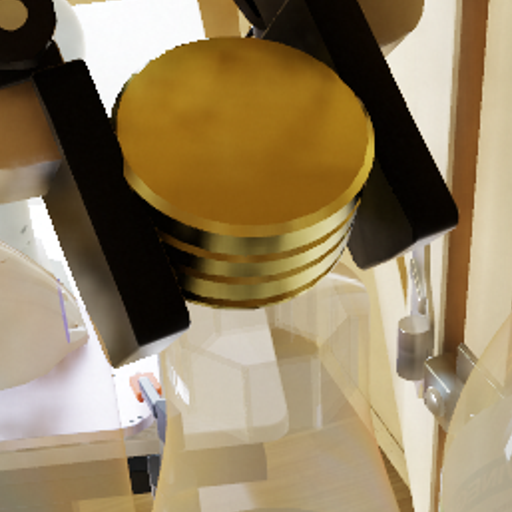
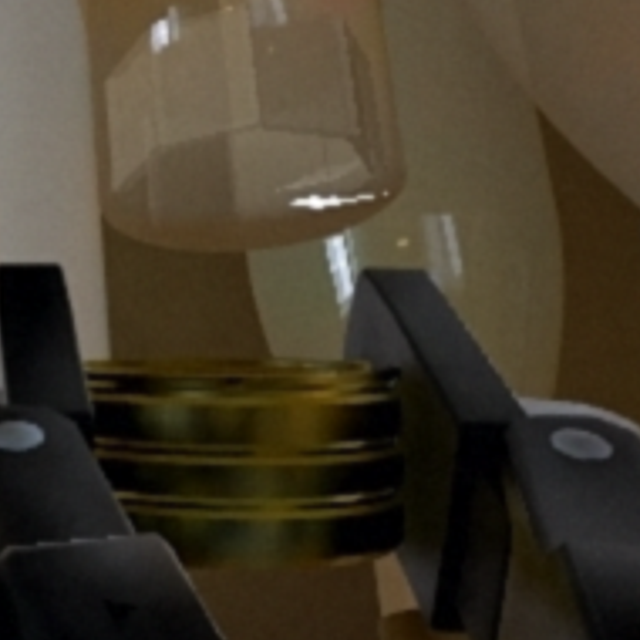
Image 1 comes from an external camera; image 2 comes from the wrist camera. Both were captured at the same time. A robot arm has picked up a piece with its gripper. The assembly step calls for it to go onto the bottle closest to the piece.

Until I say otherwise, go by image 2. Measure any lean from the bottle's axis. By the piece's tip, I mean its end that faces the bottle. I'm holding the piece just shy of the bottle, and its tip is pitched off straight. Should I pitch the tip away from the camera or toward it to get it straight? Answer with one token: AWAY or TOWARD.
AWAY

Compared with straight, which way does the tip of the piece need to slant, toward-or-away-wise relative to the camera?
Away from the camera

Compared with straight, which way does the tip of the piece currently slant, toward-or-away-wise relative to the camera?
Toward the camera

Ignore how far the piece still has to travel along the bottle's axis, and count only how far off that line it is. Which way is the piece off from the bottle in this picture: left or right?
left

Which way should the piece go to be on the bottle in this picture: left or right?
right

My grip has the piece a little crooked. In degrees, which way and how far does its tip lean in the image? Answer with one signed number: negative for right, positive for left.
-5°

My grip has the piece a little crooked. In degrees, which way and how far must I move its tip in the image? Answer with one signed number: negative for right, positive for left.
5°
